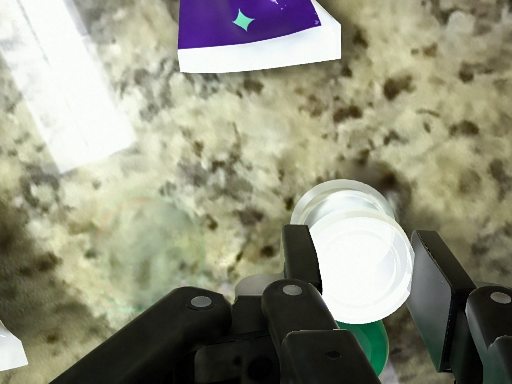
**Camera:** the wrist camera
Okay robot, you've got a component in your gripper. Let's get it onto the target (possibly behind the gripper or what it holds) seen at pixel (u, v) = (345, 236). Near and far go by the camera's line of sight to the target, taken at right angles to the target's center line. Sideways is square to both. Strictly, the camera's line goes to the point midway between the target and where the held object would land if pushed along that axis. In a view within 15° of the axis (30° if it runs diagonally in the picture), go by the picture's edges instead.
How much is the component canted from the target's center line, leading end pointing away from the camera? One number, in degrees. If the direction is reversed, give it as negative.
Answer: -4
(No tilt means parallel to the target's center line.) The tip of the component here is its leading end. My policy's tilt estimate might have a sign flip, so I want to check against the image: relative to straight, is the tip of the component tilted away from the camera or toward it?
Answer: The tip is tilted toward the camera.
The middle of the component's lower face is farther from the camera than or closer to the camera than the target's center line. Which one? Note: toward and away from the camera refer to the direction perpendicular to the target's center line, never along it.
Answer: farther
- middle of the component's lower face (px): [354, 261]
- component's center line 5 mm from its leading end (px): [357, 268]
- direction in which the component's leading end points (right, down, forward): [0.01, -0.28, 0.96]
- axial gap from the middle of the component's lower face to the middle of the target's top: 11.0 mm
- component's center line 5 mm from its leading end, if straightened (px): [357, 267]
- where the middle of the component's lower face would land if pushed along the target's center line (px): [350, 249]
